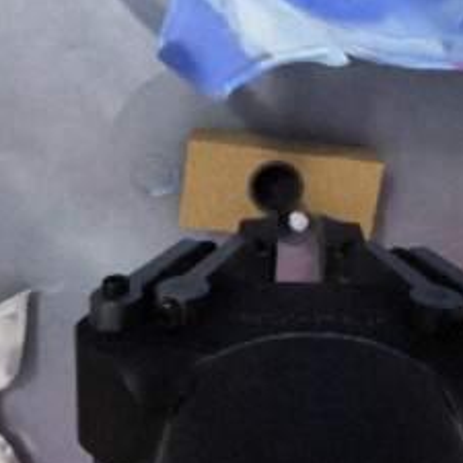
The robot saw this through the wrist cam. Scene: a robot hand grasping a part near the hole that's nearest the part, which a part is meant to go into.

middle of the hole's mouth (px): [276, 188]
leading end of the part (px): [295, 223]
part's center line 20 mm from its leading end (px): [297, 221]
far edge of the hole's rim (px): [282, 209]
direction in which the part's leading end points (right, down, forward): [-0.01, 0.16, 0.99]
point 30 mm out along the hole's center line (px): [282, 211]

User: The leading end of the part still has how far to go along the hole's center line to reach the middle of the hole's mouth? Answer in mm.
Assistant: Hard to tell at this size: probably 4 to 29 mm. A closer look would settle it.
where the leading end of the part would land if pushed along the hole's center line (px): [292, 213]

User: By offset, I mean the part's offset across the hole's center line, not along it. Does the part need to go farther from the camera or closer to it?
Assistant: Closer to the camera, by 12.8 mm.

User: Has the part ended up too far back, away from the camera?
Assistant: Yes

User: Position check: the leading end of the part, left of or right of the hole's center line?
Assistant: right

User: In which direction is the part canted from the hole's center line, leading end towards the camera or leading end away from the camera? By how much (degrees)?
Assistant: 22 degrees away

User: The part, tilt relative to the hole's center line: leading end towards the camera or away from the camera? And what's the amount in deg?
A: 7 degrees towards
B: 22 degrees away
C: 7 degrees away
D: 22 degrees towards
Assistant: B
